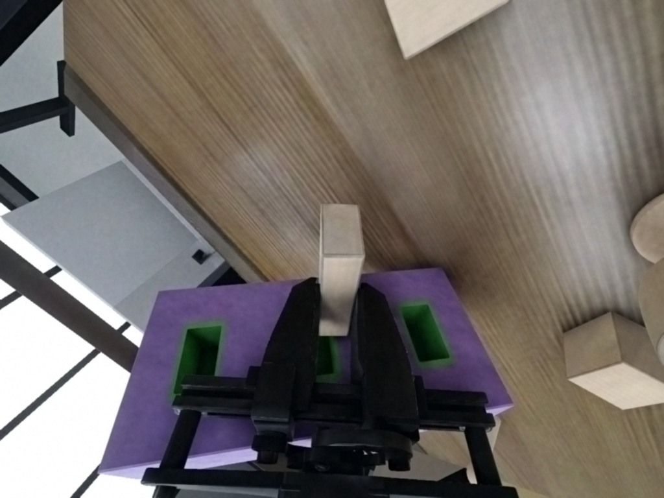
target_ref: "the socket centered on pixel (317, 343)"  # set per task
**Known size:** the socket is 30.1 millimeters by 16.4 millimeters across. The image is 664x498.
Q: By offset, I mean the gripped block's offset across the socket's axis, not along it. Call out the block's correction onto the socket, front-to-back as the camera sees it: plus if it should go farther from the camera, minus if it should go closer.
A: -18 mm
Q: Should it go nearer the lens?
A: Yes
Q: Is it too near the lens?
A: No
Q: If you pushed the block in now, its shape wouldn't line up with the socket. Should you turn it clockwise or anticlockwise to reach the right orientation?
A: Turn it anticlockwise.
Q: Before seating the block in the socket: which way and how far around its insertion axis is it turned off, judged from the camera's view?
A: clockwise 7°
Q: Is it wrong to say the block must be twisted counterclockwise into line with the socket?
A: No
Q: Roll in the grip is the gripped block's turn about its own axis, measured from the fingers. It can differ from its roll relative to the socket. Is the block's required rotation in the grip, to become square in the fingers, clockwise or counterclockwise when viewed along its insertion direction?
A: Clockwise
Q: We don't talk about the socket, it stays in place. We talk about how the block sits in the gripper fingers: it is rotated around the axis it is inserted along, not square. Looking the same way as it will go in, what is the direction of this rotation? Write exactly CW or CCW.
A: CCW
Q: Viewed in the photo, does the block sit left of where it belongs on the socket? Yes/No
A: No
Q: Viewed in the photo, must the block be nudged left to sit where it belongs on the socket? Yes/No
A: Yes
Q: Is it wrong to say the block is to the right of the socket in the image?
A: No
